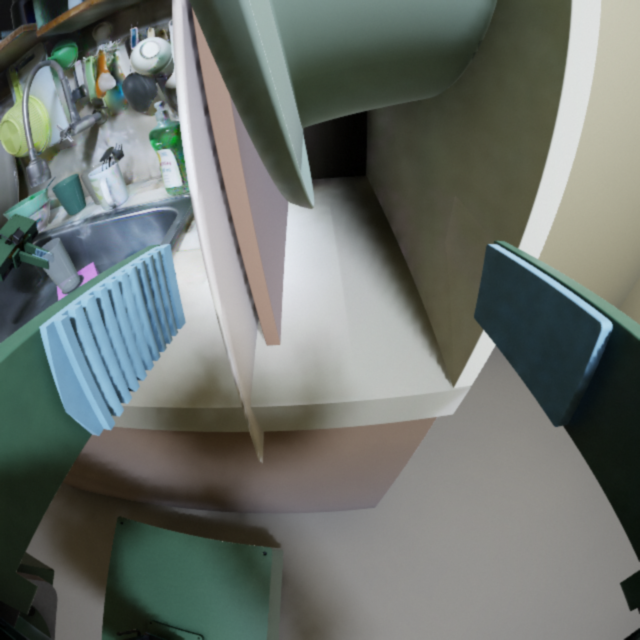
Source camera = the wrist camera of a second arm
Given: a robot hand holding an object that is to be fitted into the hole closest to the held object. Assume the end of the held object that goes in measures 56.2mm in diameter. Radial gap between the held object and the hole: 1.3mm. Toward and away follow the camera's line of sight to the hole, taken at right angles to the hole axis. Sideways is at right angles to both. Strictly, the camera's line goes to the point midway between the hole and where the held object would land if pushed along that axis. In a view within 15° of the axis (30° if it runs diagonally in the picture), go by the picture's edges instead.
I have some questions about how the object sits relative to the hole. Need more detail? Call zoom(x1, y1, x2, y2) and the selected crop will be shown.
zoom(20, 230, 120, 330)
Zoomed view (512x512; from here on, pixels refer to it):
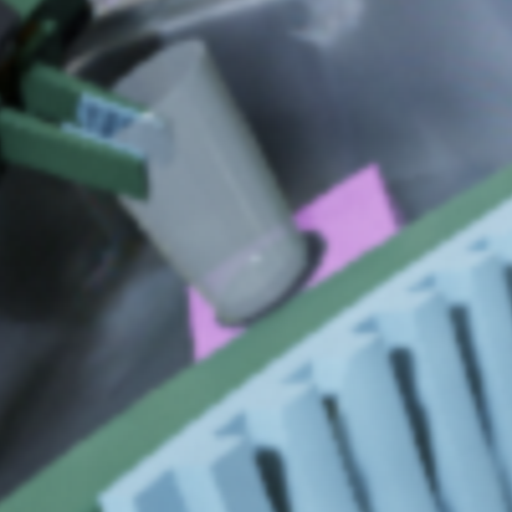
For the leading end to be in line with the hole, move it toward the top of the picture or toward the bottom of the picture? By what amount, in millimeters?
Hard to tell from this view: probably between 12.0 mm up and 1.0 mm up. A closer look or another angle would help.
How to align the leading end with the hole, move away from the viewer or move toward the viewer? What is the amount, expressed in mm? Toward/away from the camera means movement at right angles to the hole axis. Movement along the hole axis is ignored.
Hard to tell from this view: somewhere between 1.0 mm toward and 23.0 mm away. A closer look or another angle would help.
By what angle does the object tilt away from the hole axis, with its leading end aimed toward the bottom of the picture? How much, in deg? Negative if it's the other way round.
-2
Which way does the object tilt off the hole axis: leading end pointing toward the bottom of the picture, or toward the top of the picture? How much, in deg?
Up, 2°
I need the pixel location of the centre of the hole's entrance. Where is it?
(270, 279)
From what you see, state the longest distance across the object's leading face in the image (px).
111 px
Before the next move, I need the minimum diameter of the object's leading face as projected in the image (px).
44 px
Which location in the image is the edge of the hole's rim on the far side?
(257, 257)
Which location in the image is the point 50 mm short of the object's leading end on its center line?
(208, 199)
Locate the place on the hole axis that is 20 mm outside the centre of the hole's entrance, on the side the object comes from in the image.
(250, 246)
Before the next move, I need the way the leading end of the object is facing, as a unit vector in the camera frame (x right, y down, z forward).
[0.08, 0.66, 0.75]
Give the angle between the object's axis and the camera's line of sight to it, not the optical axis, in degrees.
66°
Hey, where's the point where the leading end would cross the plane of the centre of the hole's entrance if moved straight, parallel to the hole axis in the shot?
(267, 286)
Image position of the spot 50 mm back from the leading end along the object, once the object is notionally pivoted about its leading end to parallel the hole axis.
(211, 197)
